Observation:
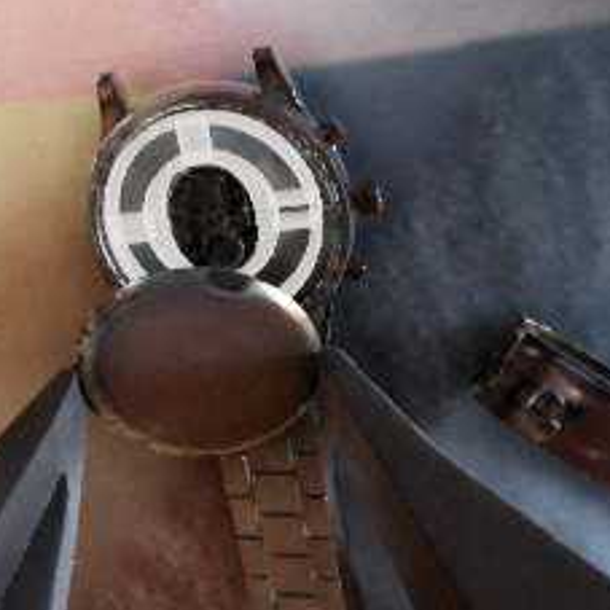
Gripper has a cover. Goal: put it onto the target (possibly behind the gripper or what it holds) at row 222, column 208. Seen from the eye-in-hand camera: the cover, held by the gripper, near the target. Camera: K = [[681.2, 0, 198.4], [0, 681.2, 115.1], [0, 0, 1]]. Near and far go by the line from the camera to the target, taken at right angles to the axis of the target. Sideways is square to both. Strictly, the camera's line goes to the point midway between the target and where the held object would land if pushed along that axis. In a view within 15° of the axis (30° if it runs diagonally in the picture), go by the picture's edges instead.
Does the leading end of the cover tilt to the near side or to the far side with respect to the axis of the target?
near side
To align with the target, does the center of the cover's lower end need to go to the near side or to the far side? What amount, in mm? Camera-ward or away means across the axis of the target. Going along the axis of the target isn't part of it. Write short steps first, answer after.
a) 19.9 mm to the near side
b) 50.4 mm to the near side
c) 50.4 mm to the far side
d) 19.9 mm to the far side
Leading end at (197, 362), target at (208, 222)
Gap along the axis ≈ 6.4 mm
Pushed straight on, it lands at (205, 341)
Its miss has a component of 108.6 px to the far side
Scale that way ≈ 5.45 px/mm
Offset = 108.6 / 5.45 = 19.9 mm
Answer: a
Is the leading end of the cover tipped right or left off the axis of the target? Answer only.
left
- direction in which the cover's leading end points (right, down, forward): [0.00, -0.43, 0.90]
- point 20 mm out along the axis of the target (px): (178, 279)
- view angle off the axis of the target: 25 degrees
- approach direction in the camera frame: [0.21, -0.22, 0.95]
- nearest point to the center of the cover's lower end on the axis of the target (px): (200, 238)
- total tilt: 17 degrees
